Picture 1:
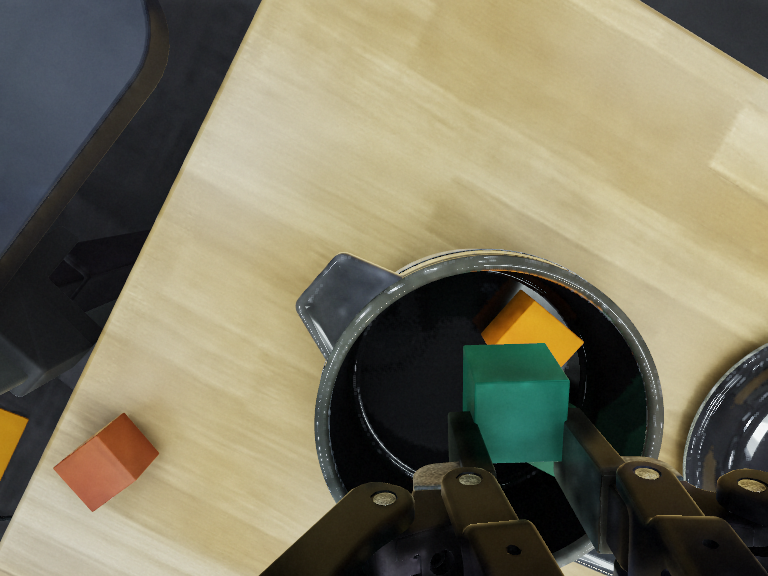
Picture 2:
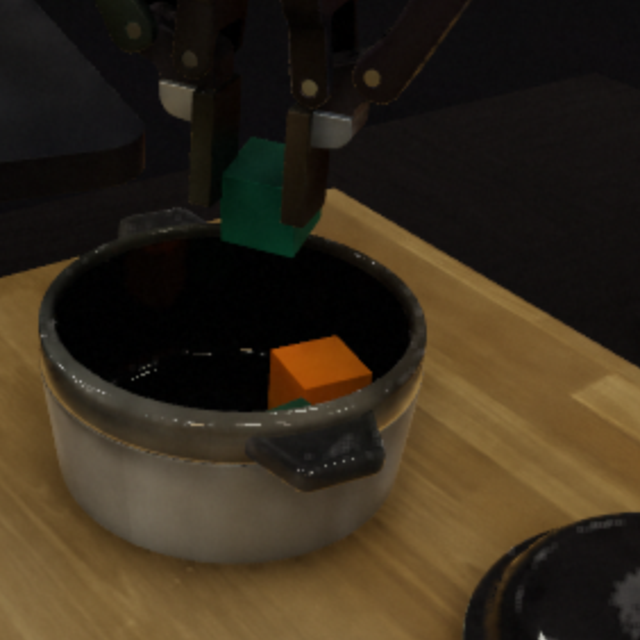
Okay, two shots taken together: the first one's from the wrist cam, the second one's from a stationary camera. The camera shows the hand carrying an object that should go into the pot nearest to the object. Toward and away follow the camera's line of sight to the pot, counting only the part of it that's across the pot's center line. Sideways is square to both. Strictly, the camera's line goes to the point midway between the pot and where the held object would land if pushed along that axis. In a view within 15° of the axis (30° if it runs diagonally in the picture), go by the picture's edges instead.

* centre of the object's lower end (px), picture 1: [503, 380]
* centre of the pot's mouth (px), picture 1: [489, 430]
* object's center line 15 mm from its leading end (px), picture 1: [512, 404]
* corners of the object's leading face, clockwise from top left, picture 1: [462, 344], [545, 342], [541, 414], [462, 417]
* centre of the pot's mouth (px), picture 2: [235, 307]
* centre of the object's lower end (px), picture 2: [271, 229]
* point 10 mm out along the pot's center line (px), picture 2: [236, 280]
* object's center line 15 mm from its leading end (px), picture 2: [271, 190]
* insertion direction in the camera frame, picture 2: [-0.06, 0.85, 0.53]
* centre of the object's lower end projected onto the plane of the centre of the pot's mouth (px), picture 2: [269, 275]
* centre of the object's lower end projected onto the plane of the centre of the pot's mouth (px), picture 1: [493, 363]
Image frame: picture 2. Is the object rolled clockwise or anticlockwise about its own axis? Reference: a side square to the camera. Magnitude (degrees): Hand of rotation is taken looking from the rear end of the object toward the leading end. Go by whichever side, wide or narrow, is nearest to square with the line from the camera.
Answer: clockwise, 23°
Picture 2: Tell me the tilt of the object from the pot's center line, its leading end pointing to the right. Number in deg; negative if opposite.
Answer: 3
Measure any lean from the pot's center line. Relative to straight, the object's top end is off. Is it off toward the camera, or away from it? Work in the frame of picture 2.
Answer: toward
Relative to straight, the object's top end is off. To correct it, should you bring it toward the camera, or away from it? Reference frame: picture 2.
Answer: away
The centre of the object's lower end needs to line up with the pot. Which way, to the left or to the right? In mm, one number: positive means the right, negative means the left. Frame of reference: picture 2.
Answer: -10.7
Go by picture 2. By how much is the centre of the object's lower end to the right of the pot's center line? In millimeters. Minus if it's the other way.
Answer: 10.7
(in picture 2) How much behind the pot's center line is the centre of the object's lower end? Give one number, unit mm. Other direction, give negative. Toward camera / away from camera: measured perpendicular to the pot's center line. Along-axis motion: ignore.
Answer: 22.1
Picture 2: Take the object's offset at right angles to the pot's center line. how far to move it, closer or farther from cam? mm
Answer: closer, 22.1 mm
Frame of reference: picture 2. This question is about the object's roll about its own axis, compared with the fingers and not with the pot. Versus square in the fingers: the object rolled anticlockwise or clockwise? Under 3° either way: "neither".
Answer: neither
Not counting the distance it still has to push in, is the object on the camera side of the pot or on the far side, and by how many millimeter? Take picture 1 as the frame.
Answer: On the camera side, 21.9 mm.
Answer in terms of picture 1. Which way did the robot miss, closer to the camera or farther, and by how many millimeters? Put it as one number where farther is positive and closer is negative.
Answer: -21.9 mm
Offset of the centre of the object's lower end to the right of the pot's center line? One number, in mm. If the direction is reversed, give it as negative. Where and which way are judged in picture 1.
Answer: 11.1
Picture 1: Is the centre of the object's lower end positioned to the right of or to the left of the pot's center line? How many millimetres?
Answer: right, 11.1 mm
